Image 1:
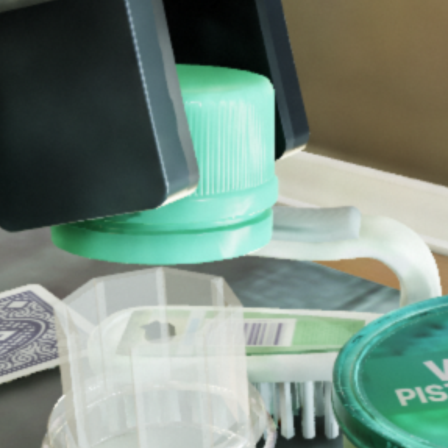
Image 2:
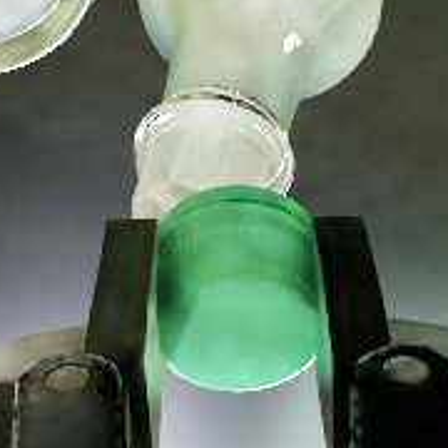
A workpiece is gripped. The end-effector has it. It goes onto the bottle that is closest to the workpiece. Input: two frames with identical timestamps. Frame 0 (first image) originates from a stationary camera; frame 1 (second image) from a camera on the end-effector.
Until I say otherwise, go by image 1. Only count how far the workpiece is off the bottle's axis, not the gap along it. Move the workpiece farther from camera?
No
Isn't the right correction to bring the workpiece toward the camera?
Yes
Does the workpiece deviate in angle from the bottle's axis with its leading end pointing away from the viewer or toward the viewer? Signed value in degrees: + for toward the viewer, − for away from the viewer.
+9
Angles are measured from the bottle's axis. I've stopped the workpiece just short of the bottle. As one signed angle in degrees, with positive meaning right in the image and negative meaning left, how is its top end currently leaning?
4°
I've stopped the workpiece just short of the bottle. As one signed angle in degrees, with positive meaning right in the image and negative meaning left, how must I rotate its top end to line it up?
-4°
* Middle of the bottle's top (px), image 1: (147, 305)
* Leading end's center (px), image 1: (161, 237)
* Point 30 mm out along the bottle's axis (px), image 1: (123, 43)
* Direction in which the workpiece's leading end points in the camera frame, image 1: [0.00, 0.97, 0.23]
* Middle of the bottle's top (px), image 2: (194, 228)
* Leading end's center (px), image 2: (236, 247)
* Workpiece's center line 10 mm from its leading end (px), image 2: (237, 294)
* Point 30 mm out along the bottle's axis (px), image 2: (153, 375)
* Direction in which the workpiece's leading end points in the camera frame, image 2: [-0.01, -0.66, 0.75]
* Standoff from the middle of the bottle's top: 5 mm
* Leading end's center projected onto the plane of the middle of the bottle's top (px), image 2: (241, 225)
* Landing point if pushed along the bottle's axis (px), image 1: (164, 277)
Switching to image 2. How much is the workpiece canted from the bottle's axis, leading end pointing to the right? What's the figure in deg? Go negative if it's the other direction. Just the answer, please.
-10
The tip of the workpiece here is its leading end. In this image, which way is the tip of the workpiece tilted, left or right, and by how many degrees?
Left, 10 degrees
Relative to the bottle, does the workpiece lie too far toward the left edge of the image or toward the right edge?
It lies too far toward the right edge.
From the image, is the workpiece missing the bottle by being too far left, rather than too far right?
No
